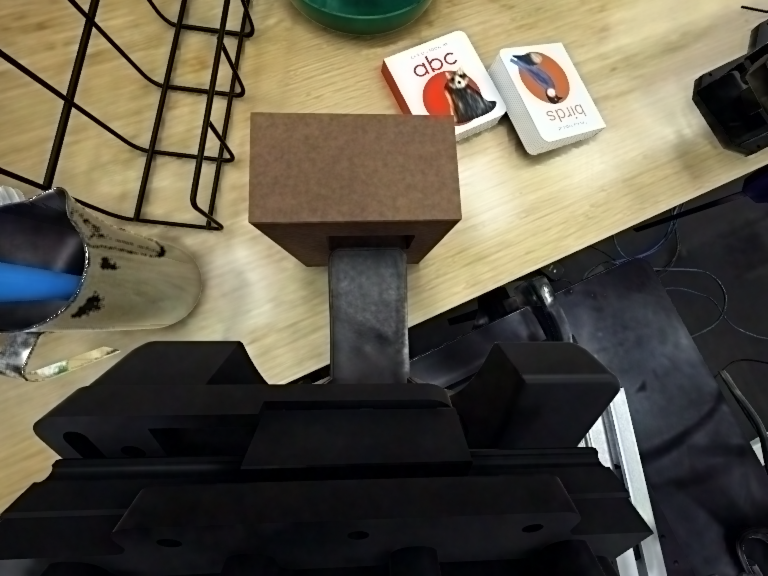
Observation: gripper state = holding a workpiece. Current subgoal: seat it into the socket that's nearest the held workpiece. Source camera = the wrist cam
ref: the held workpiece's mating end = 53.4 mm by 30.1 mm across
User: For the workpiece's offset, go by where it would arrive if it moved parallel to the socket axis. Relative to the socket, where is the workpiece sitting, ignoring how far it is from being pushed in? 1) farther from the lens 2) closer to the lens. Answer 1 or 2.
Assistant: 1

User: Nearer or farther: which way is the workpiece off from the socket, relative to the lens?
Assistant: Farther

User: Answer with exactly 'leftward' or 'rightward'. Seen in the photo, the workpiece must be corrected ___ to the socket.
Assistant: rightward

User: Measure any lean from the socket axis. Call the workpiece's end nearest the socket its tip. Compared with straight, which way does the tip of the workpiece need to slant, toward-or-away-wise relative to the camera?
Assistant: Toward the camera

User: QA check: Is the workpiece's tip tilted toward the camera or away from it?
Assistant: The tip is tilted 3.3° away from the camera.
